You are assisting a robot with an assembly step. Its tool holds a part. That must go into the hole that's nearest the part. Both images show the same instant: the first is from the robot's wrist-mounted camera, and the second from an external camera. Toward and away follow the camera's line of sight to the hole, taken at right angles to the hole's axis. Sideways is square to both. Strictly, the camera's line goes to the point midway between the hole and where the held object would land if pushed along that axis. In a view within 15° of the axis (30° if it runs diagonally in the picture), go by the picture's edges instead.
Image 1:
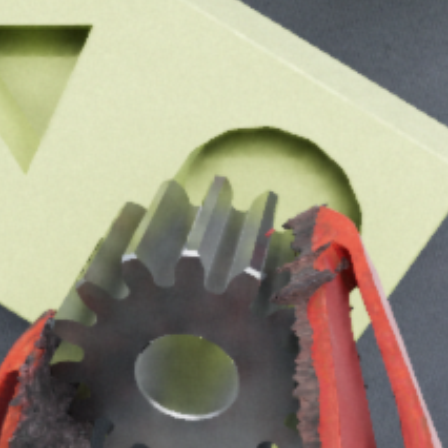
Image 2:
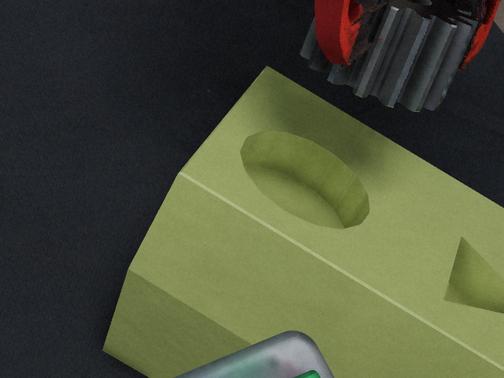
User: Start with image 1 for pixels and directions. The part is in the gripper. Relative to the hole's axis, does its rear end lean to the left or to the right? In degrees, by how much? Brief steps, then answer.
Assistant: Leading end at (215, 288)
20 mm back along its center line: (193, 356)
If it were straight, that would be at (183, 334)
The difference has a component of 8.9 px to the right
At about 6.44 px/mm, that's 8.9 / 6.44 = 1.4 mm
Its rear end leans asin(1.4 / 20) = 4° that way, so its leading end points to the left
So: right, 4°

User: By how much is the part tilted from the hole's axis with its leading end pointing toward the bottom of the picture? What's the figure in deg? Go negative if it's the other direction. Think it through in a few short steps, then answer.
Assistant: Leading end at (215, 288)
20 mm back along its center line: (193, 356)
If it were straight, that would be at (183, 334)
The difference has a component of 23.1 px toward the bottom of the picture
At about 6.05 px/mm, that's 23.1 / 6.05 = 3.8 mm
Its rear end leans asin(3.8 / 20) = 11° that way, so its leading end points toward the top of the picture
So: -11

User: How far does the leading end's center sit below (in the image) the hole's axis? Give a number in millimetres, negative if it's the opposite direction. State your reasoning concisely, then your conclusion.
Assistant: Leading end at (215, 288), hole at (260, 227)
Gap along the axis ≈ 39.1 mm
Pushed straight in, it lands at (259, 224)
Its miss has a component of 2.4 px toward the top of the picture
Scale that way ≈ 4.49 px/mm
Offset = 2.4 / 4.49 = 0.5 mm
So: -0.5
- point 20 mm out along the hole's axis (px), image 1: (240, 256)
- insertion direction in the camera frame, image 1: [0.23, -0.34, 0.91]
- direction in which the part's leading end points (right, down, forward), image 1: [0.16, -0.52, 0.84]
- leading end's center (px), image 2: (370, 76)
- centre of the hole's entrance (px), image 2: (306, 177)
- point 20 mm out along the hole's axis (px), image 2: (337, 127)
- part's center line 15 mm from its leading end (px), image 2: (390, 27)
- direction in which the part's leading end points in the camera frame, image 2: [-0.32, 0.85, 0.41]
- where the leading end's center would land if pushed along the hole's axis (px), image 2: (307, 179)

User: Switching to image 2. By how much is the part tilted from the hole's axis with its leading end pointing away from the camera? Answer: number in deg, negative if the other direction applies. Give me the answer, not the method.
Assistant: -8

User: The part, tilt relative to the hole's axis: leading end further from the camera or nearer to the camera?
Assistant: nearer
